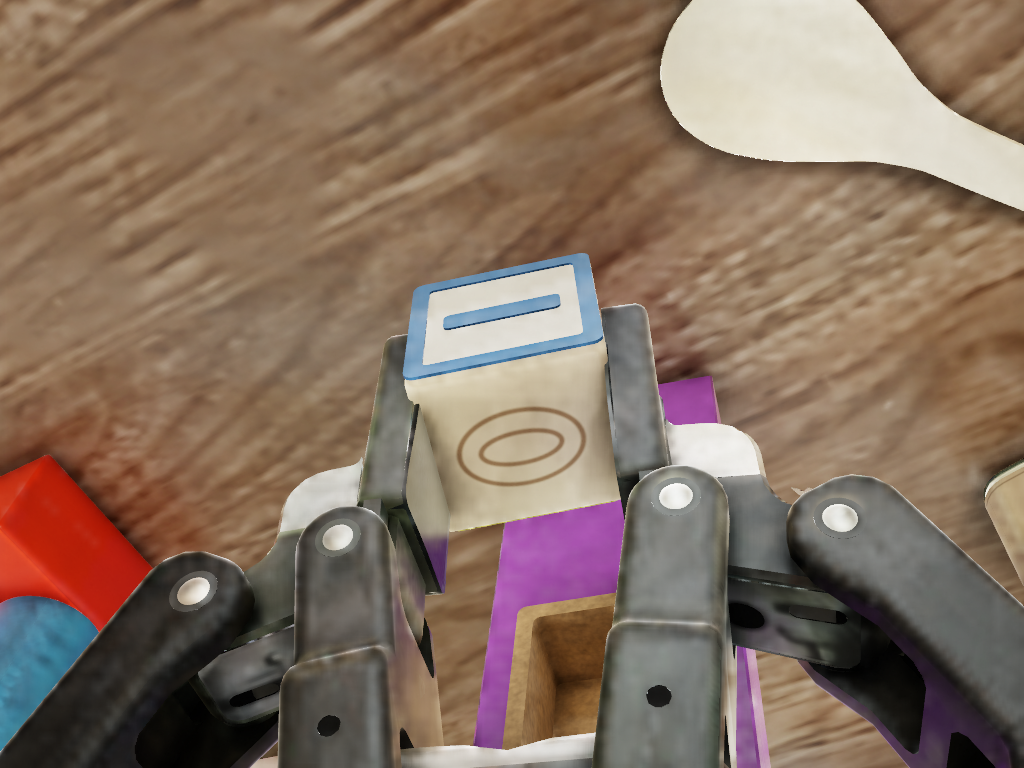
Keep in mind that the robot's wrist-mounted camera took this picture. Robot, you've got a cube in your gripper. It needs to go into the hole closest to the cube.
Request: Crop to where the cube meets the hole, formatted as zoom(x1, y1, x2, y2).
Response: zoom(160, 148, 780, 768)
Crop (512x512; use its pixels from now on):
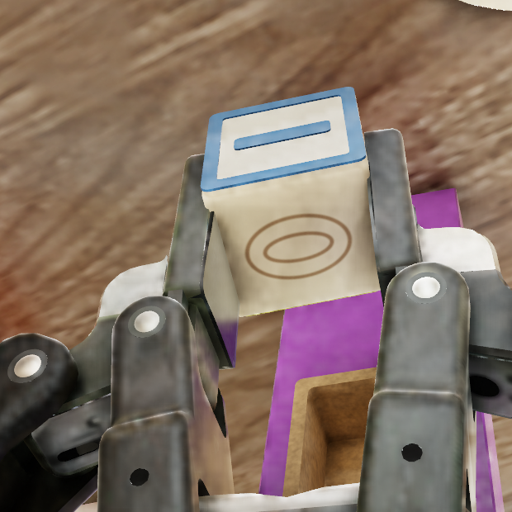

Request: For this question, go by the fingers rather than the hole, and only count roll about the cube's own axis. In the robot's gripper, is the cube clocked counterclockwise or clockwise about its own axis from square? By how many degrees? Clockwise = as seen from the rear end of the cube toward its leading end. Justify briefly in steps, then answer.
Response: Across its leading end, its midline runs from (238, 275) to (380, 250)
Square in the fingers, that would run from (239, 272) to (380, 252)
So it's rolled about 3° counterclockwise
=> counterclockwise, 3°

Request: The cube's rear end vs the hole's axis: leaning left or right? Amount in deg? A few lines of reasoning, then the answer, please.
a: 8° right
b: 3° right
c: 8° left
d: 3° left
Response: Leading end at (309, 262)
30 mm back along its center line: (278, 134)
If it were straight, that would be at (269, 136)
The difference has a component of 9.6 px right
At about 5.36 px/mm, that's 9.6 / 5.36 = 1.8 mm
Its rear end leans asin(1.8 / 30) = 3° that way, so its leading end points left
=> b

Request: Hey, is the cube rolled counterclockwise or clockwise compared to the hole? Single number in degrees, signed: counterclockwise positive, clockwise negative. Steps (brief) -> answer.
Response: Across its leading end, its midline runs from (238, 275) to (380, 250)
Matched to the hole, that would run from (239, 270) to (380, 255)
So it's rolled about 6° counterclockwise
=> 6

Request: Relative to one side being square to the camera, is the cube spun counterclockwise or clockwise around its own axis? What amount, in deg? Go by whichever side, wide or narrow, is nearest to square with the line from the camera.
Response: clockwise, 6°

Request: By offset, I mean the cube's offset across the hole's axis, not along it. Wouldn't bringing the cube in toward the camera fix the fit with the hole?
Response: Yes

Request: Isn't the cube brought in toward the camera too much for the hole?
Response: No
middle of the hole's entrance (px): (373, 430)
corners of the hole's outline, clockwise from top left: (308, 385), (442, 368), (451, 485), (297, 500)
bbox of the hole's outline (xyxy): [297, 368, 451, 500]
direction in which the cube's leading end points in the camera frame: [0.20, 0.84, 0.51]
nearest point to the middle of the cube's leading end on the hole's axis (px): (334, 302)
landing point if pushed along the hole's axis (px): (347, 386)
